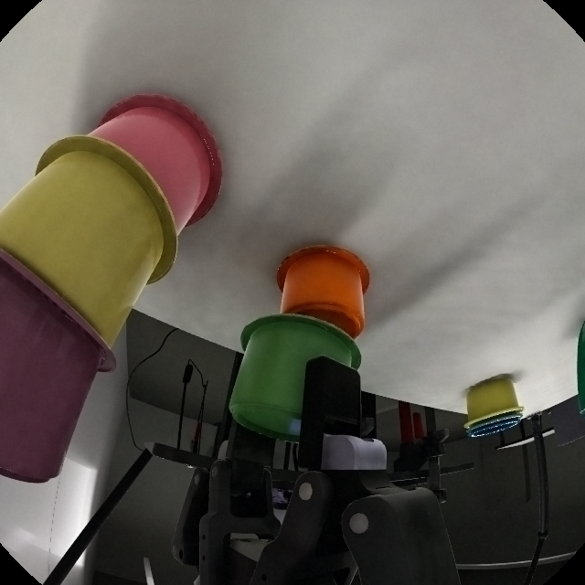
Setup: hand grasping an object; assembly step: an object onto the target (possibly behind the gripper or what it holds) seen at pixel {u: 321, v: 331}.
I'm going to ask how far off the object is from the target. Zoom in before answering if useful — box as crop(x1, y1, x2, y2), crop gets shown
crop(190, 260, 380, 450)
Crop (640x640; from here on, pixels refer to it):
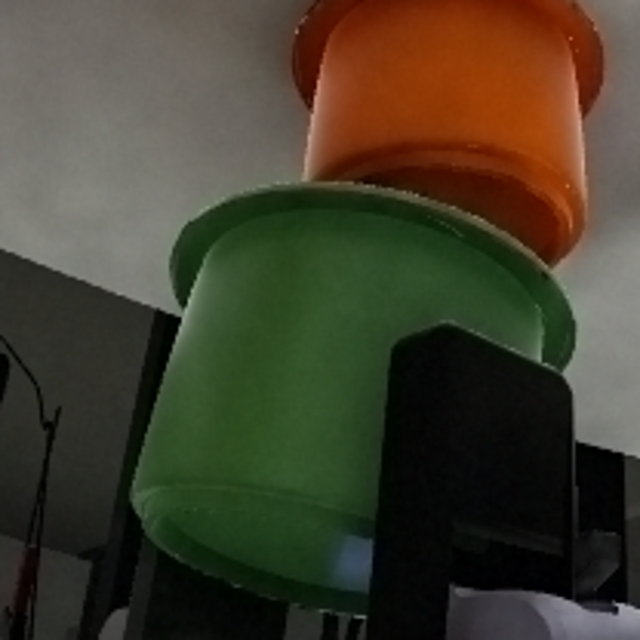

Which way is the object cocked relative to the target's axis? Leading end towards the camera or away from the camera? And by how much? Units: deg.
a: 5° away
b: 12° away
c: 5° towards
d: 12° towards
a
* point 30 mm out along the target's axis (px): [433, 442]
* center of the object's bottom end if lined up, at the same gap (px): [439, 317]
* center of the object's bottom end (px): [370, 311]
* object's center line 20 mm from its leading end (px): [338, 444]
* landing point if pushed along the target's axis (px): [377, 234]

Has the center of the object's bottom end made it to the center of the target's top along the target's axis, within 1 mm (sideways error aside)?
no

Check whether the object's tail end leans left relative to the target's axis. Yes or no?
yes
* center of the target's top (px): [442, 240]
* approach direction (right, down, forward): [0.09, -0.77, 0.63]
